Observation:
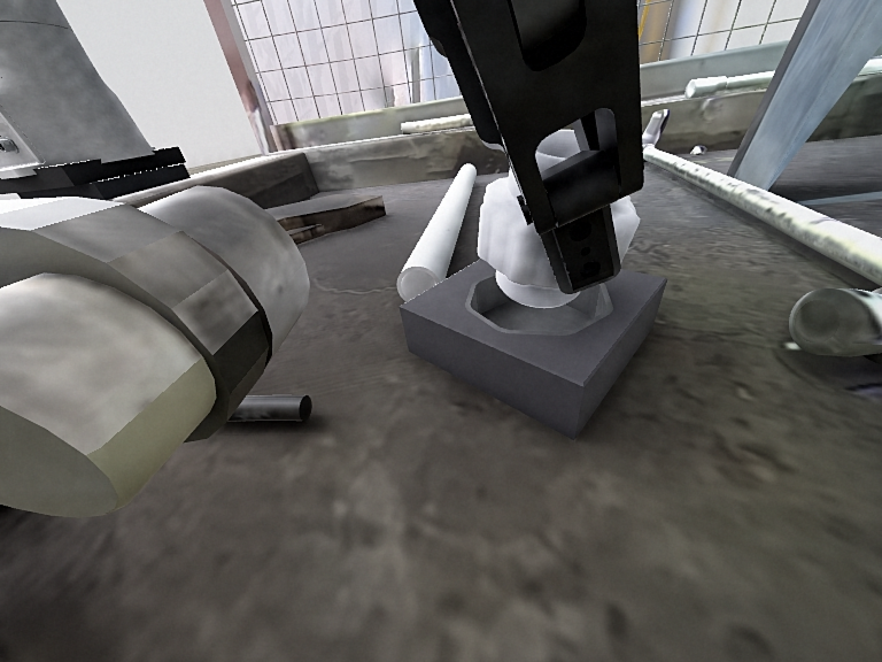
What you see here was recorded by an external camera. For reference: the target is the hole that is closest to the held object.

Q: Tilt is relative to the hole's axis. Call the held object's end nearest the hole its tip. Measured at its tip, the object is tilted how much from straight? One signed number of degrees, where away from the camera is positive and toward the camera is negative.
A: +9.1°
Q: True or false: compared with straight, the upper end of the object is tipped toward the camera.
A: True
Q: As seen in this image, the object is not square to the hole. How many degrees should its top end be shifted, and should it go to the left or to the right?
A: 8.4 degrees, to the left
